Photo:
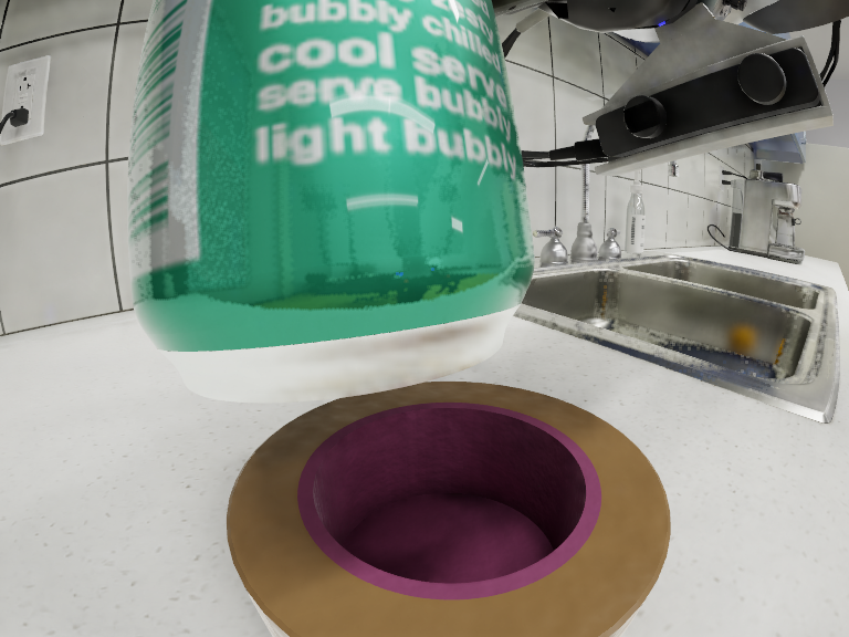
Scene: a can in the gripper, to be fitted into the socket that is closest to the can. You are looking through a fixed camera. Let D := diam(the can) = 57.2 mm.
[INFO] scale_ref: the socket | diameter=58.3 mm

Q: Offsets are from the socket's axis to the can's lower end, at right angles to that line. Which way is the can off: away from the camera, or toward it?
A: toward

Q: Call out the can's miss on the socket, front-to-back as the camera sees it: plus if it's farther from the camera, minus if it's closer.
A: -12.4 mm

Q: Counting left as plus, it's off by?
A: 18.0 mm

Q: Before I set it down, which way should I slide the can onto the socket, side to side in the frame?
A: Right

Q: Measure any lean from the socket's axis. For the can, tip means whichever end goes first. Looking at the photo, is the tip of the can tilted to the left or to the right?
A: To the right.

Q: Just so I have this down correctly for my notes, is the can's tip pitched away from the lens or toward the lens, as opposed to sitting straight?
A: Toward

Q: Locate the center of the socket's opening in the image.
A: (450, 473)

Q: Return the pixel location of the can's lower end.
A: (342, 356)

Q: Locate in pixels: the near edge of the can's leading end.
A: (302, 404)

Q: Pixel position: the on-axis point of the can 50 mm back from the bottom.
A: (319, 51)

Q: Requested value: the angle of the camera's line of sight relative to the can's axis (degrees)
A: 80.4°

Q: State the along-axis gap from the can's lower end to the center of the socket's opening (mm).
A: 32.8 mm

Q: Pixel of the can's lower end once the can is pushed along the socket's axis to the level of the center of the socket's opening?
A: (362, 516)
